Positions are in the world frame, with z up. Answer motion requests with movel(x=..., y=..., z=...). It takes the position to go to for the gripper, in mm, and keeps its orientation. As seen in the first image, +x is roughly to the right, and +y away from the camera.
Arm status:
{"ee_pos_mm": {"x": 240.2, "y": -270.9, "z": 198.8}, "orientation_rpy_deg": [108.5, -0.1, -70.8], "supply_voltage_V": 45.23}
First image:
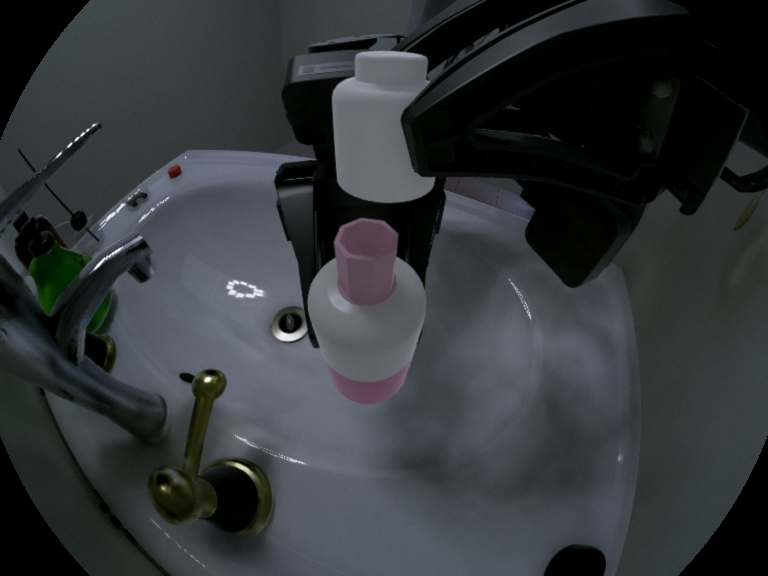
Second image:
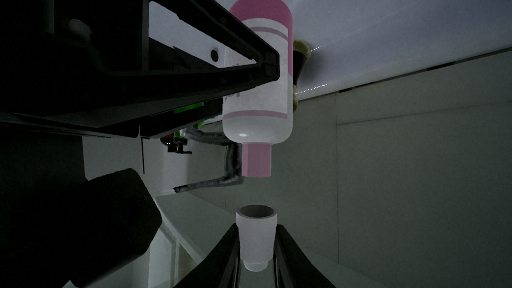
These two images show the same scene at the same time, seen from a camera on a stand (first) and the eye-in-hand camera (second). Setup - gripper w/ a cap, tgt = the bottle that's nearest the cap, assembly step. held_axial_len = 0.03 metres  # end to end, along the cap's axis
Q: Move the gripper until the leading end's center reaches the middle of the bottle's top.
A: movel(x=235.8, y=-272.0, z=179.2)
